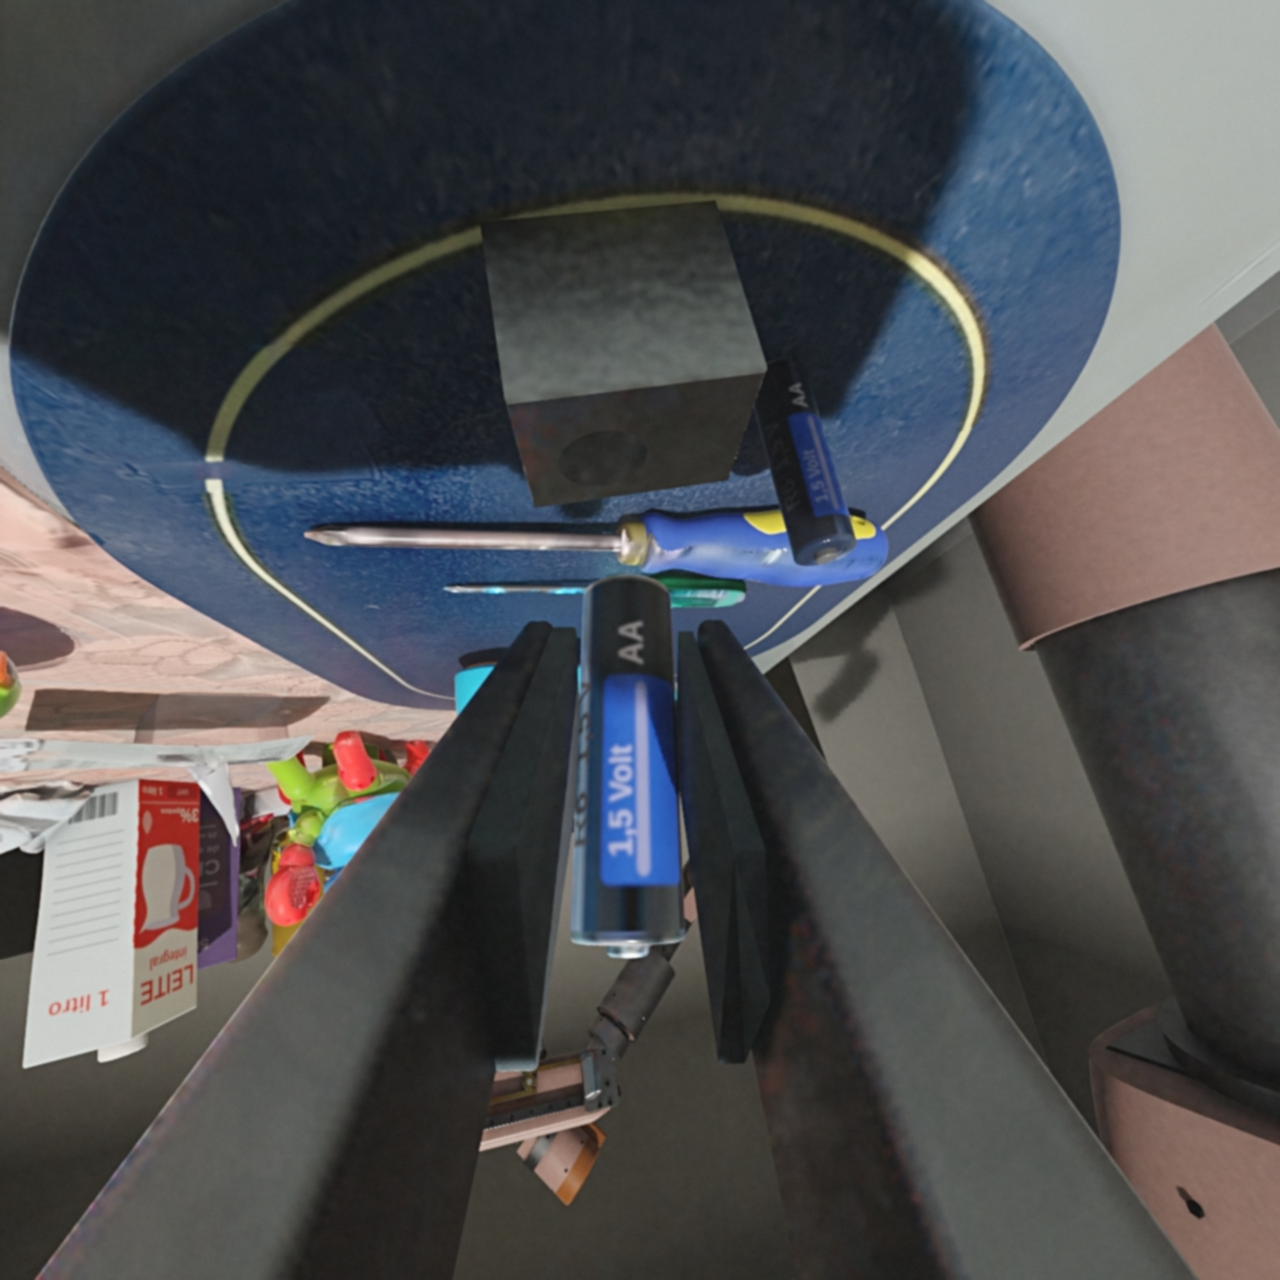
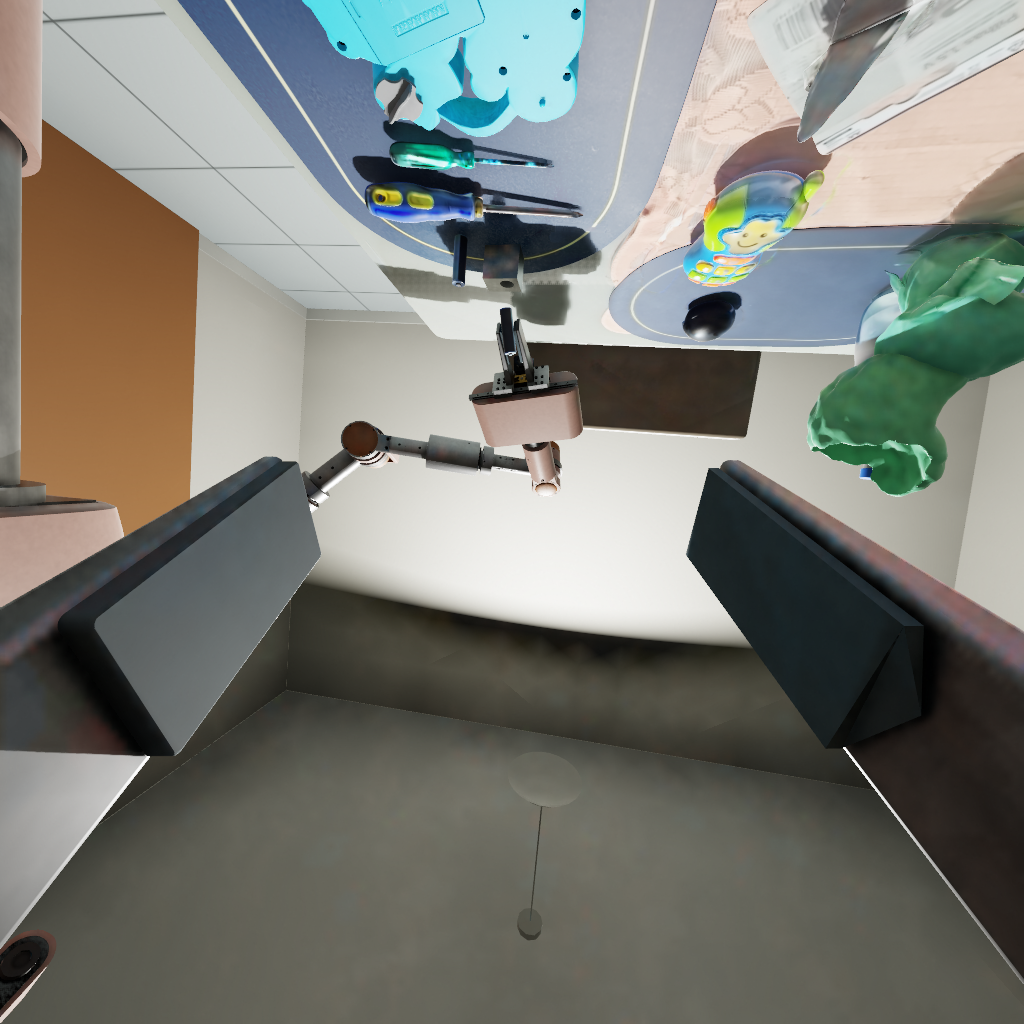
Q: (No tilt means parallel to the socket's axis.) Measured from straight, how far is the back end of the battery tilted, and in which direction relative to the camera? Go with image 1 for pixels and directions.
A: 10°, toward the camera
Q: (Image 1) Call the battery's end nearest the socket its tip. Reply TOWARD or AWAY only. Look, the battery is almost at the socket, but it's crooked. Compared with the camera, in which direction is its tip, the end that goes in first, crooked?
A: AWAY
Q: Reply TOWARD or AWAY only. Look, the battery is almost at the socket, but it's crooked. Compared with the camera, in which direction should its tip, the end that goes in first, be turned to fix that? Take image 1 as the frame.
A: TOWARD
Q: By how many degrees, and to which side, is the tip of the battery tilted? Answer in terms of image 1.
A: 9° to the right
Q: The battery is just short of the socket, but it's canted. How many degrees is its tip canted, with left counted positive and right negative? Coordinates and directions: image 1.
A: -9°
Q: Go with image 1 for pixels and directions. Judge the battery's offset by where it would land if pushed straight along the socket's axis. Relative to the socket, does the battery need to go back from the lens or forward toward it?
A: Back from the lens, 1.5 mm.
